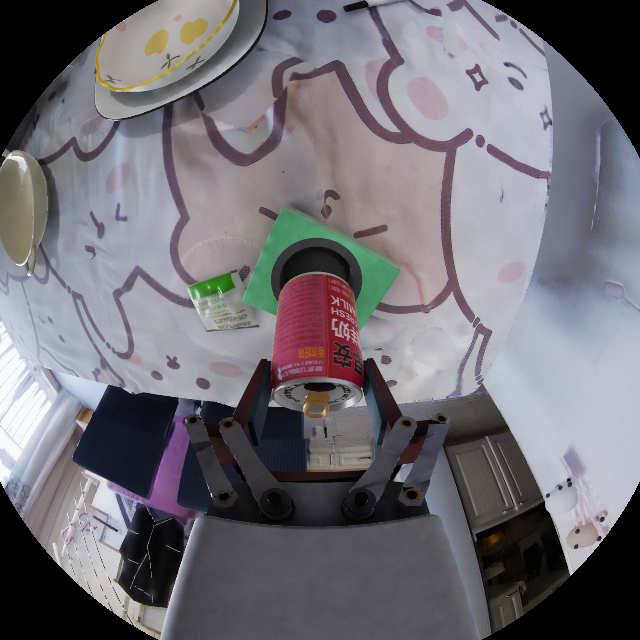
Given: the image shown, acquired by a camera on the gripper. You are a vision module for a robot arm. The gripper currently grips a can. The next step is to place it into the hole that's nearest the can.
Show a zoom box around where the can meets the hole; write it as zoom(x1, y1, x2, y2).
zoom(190, 220, 450, 480)
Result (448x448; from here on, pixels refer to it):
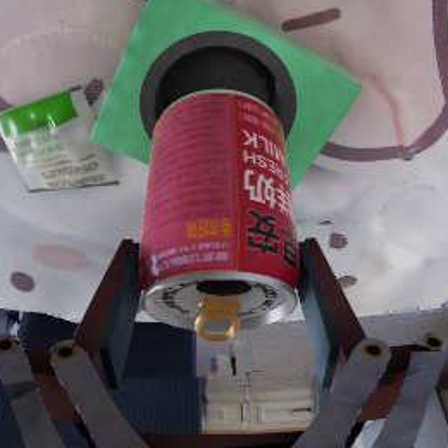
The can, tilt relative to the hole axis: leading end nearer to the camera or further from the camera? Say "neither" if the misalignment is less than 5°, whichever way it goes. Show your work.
Leading end at (218, 136)
50 mm back along its center line: (218, 222)
If it were straight, that would be at (218, 192)
The difference has a component of 34.3 px further from the camera
At about 1.97 px/mm, that's 34.3 / 1.97 = 17.4 mm
Its back end leans asin(17.4 / 50) = 20° that way, so its leading end points nearer to the camera
Answer: Nearer
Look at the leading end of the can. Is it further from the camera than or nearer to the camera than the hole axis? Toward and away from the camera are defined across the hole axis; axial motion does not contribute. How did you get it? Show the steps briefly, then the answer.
Leading end at (218, 136), hole at (218, 108)
Gap along the axis ≈ 12.6 mm
Pushed straight in, it lands at (218, 125)
Its miss has a component of 17.8 px further from the camera
Scale that way ≈ 1.76 px/mm
Offset = 17.8 / 1.76 = 10.1 mm
Answer: Further
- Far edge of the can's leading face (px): (218, 175)
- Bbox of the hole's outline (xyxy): [154, 46, 281, 163]
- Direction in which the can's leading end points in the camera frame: [-0.01, -0.78, 0.62]
